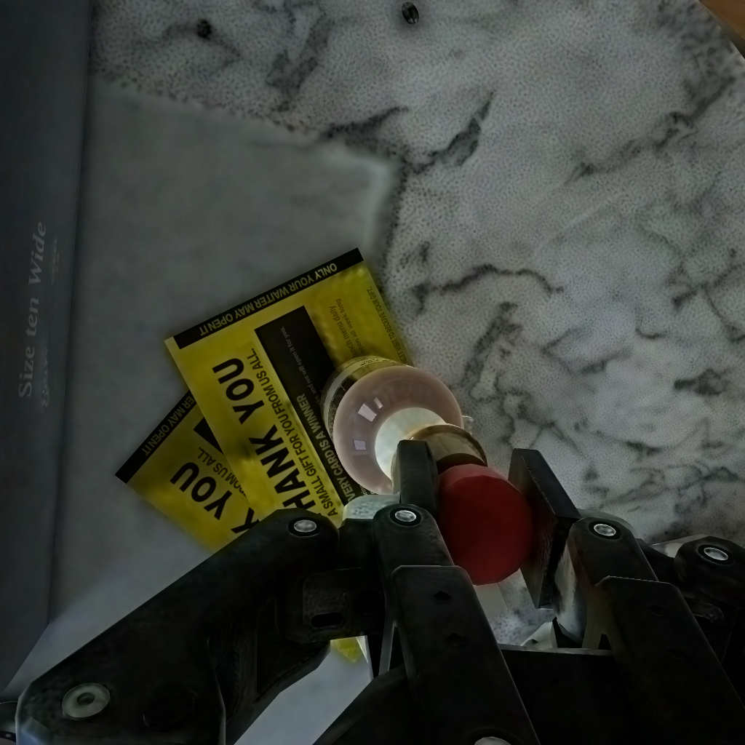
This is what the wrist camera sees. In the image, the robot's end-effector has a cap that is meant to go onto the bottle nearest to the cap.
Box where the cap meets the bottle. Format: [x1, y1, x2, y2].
[360, 440, 560, 640]
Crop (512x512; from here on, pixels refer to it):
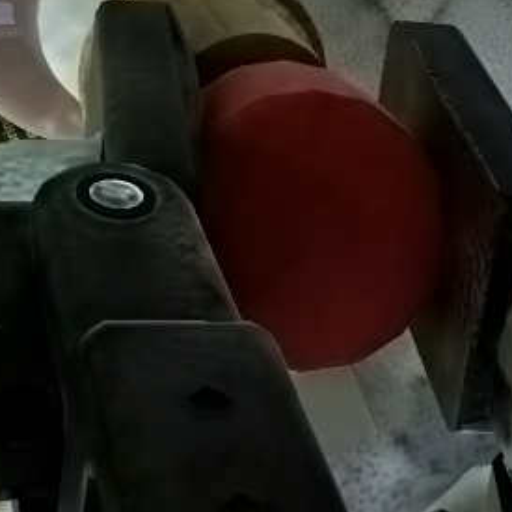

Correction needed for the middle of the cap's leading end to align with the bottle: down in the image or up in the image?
up

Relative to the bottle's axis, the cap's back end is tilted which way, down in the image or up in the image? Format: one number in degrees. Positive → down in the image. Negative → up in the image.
-1

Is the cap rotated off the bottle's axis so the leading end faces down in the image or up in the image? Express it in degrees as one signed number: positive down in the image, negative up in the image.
+1

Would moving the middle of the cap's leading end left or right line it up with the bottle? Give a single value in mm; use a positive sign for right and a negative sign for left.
-1.1

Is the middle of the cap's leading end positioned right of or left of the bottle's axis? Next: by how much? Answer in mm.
1.1 mm right

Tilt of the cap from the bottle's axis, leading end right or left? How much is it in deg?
6° right

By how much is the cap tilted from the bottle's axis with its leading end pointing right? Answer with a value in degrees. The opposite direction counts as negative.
+6

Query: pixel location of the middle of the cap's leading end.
[278, 186]

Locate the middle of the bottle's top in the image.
[252, 126]

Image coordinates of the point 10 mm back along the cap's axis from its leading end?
[298, 217]

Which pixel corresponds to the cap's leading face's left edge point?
[150, 188]

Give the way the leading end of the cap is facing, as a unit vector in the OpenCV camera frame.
[-0.03, -0.06, 1.00]

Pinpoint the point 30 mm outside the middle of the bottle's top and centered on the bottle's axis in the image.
[353, 221]

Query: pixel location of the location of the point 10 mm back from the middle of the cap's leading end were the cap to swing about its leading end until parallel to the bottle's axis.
[310, 219]

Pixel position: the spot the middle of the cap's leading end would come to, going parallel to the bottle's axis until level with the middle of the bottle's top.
[263, 171]
